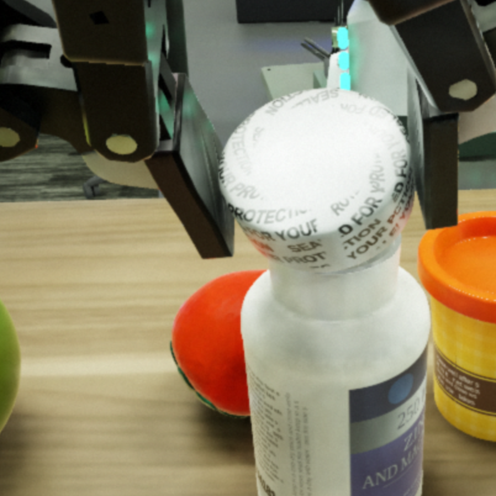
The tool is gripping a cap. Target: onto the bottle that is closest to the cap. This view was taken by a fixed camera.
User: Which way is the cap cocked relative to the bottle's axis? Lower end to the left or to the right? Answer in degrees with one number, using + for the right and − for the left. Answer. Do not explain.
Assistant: 9
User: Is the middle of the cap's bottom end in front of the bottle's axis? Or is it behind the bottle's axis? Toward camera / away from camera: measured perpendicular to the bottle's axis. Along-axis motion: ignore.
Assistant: In front
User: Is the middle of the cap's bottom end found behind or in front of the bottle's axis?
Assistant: In front
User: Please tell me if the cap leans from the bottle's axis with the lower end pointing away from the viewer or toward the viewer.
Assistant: Away
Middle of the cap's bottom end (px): (328,201)
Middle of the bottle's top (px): (333,236)
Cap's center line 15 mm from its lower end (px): (315,159)
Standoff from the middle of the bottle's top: 10.0 mm
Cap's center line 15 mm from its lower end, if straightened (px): (327,139)
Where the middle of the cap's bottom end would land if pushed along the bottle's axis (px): (329,240)
